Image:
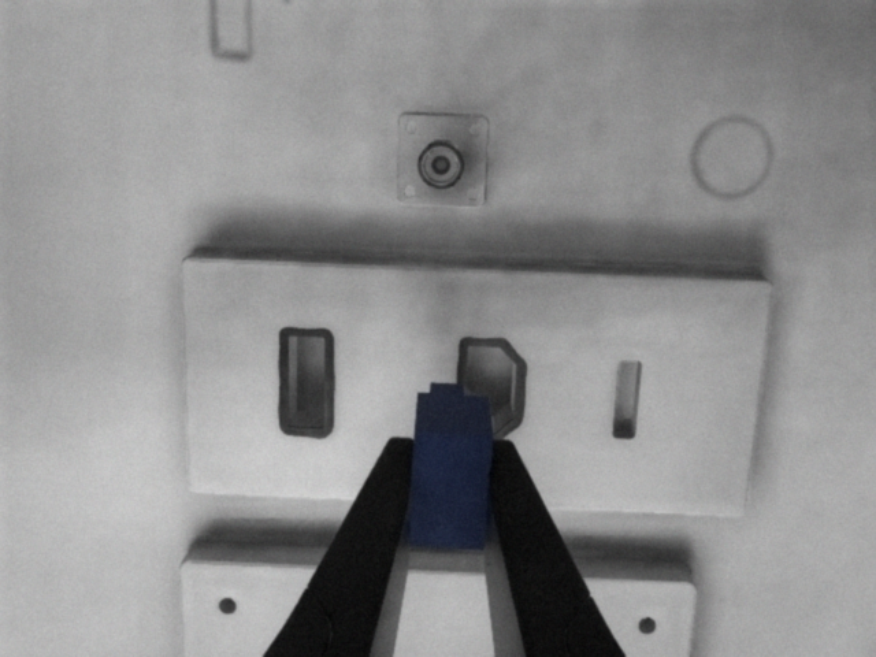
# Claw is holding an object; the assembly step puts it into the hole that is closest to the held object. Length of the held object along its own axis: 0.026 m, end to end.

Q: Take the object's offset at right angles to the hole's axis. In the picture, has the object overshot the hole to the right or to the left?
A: It has overshot to the left.

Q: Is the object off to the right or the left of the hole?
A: It's off to the left.

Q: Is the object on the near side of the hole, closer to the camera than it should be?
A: No

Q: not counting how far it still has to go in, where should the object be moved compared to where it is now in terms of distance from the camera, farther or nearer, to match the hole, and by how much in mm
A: nearer, 1.8 mm

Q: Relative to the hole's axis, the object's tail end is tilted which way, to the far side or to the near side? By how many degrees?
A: far side, 5°

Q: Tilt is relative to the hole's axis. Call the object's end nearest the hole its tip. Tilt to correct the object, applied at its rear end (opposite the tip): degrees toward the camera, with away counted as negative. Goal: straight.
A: 5°
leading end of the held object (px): (449, 423)
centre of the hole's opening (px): (490, 391)
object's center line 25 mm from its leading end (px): (449, 487)
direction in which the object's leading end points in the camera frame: [0.01, -0.32, 0.95]
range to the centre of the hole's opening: 18.4 cm

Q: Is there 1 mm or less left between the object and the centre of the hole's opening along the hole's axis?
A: no
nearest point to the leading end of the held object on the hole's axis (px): (493, 412)
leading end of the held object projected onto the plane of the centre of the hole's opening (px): (450, 401)
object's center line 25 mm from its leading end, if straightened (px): (448, 476)
